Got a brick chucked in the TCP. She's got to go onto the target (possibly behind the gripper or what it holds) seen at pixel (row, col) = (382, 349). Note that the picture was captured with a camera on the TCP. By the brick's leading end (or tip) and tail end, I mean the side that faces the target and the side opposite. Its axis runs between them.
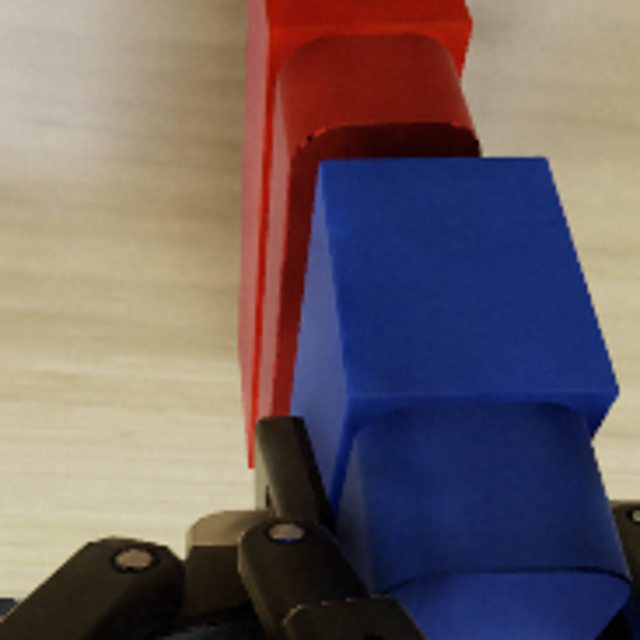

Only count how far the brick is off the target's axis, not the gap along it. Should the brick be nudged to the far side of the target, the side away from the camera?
No
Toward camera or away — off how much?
3.1 mm away from the camera.
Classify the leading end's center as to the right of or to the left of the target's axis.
right
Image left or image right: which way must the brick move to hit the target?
Image left
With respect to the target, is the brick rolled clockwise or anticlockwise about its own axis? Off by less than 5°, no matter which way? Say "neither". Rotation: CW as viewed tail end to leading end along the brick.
neither
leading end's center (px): (375,405)
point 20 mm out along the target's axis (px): (364,477)
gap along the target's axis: 3.7 mm
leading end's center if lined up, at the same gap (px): (351,399)
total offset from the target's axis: 5.0 mm
